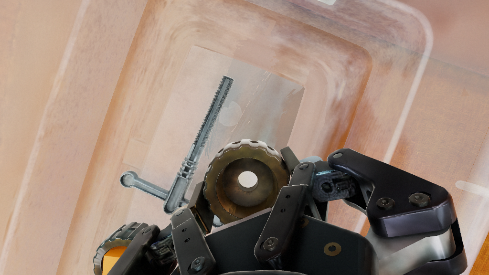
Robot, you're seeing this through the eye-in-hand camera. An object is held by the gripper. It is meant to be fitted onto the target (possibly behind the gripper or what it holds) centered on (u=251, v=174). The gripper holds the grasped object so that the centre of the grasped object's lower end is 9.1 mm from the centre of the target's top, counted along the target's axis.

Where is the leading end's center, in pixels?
(247, 177)

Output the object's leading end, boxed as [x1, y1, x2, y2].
[209, 138, 286, 215]

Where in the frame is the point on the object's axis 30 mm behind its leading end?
(247, 188)

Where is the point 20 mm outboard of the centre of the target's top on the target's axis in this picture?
(250, 181)

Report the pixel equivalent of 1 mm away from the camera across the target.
1.2

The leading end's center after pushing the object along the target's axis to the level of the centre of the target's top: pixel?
(248, 174)

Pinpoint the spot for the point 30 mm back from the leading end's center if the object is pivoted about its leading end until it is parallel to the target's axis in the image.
(245, 190)

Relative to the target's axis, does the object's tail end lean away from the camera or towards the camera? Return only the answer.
towards

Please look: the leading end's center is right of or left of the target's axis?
left
